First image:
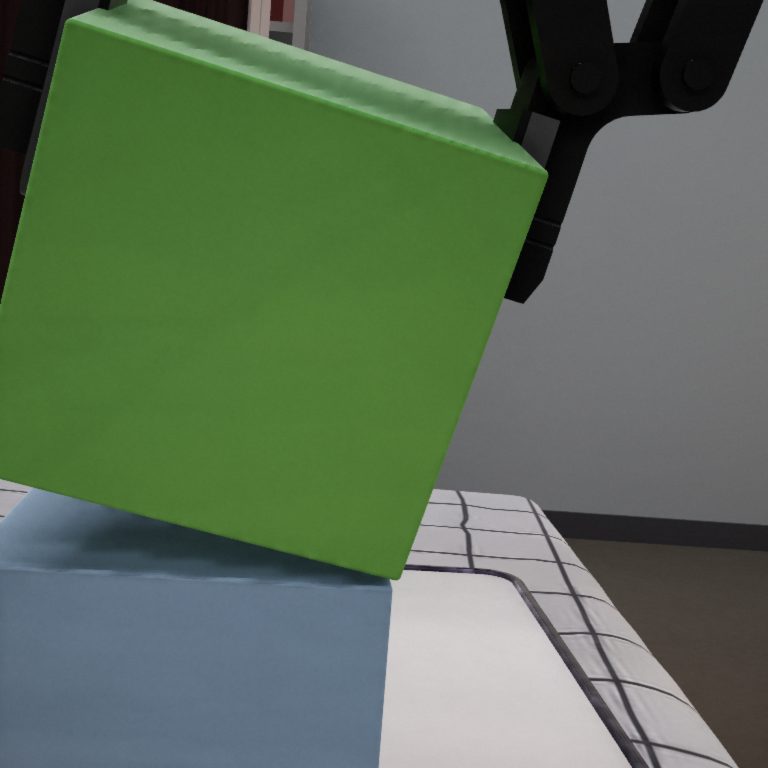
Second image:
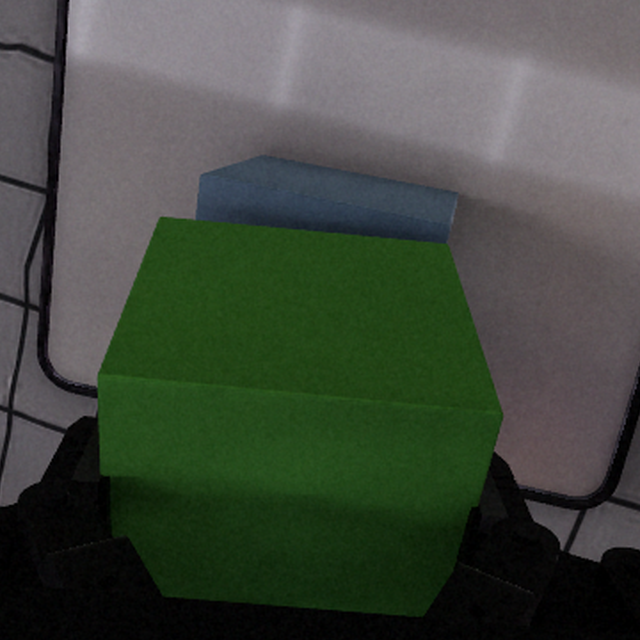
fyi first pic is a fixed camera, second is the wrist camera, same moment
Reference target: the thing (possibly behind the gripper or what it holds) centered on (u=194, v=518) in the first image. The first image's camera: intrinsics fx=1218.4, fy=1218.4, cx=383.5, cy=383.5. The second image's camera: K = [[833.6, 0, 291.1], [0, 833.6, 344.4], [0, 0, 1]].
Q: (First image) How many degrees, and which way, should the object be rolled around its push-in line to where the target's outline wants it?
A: 3° clockwise.

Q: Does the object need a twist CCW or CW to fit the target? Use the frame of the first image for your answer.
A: It needs a 3° twist CW.

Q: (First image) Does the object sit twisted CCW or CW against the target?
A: It sits twisted 3° CCW.

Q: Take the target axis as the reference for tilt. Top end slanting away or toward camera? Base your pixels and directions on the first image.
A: toward

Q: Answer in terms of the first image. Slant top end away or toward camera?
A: away

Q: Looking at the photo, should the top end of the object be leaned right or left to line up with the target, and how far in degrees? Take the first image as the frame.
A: Left, 12°

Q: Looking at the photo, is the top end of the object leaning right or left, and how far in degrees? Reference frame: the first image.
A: Right, 12°

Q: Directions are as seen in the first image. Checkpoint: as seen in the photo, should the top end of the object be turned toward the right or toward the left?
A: left

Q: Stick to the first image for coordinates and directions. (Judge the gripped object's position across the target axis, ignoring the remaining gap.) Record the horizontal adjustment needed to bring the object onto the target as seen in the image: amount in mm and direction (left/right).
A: 0.8 mm left

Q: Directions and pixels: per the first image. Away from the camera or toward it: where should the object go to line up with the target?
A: Away from it
